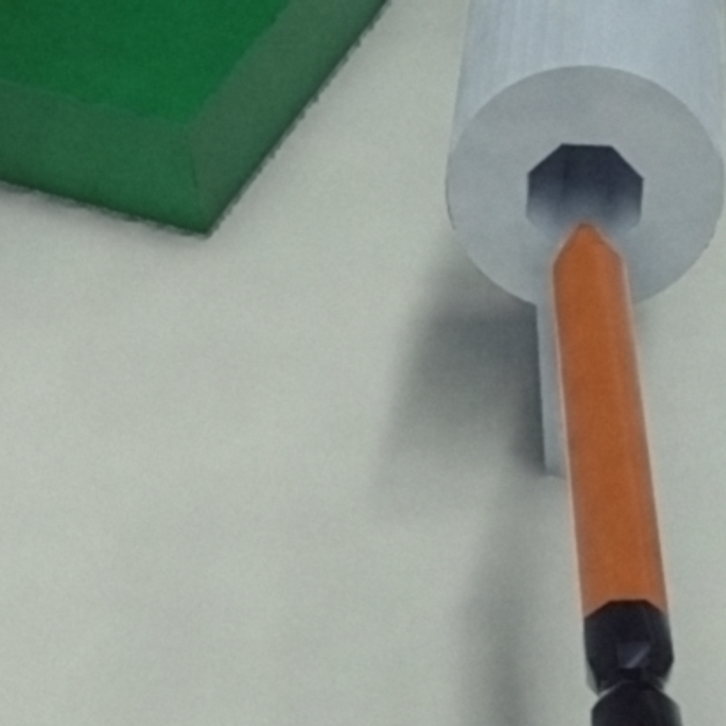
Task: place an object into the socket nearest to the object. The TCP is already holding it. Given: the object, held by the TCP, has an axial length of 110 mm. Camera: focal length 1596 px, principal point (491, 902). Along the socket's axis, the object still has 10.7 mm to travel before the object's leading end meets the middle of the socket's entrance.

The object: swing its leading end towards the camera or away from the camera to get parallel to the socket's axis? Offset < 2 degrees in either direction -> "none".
none
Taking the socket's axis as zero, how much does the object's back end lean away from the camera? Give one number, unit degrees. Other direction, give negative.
-1
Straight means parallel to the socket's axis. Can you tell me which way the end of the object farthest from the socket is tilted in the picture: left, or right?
Right
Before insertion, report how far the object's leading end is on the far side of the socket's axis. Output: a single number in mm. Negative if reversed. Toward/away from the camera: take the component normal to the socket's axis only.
-3.6
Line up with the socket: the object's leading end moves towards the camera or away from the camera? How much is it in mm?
away, 3.6 mm
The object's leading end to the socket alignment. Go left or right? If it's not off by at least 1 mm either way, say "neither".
neither
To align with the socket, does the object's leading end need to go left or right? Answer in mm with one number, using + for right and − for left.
-0.3
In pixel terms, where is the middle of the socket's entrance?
(583, 198)
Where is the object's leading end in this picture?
(584, 235)
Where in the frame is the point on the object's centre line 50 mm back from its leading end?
(626, 644)
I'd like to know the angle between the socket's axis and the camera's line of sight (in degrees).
35 degrees
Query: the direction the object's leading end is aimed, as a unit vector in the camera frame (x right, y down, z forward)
[-0.03, -0.84, 0.54]
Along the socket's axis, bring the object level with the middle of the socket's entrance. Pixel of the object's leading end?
(589, 164)
